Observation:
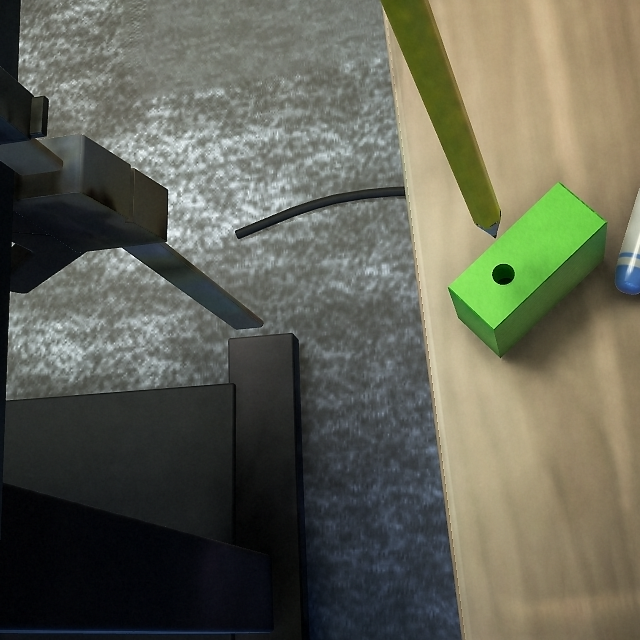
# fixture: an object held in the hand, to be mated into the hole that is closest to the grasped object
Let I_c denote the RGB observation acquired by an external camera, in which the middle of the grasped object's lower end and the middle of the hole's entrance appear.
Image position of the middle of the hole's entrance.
(503, 274)
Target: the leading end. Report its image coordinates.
(495, 237)
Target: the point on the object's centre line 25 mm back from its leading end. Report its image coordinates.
(482, 202)
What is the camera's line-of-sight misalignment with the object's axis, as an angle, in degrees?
22
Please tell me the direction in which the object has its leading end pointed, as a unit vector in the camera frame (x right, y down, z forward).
[0.29, 0.27, 0.92]
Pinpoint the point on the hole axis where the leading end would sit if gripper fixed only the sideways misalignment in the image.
(500, 256)
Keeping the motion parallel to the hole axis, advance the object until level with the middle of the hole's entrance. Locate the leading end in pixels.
(498, 255)
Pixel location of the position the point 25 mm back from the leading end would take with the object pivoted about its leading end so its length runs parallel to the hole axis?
(488, 200)
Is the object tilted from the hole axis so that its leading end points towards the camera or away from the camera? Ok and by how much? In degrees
0 degrees
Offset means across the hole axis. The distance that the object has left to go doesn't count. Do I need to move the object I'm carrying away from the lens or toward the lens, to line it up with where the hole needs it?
I need to move it toward the lens.
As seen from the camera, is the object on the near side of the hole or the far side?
far
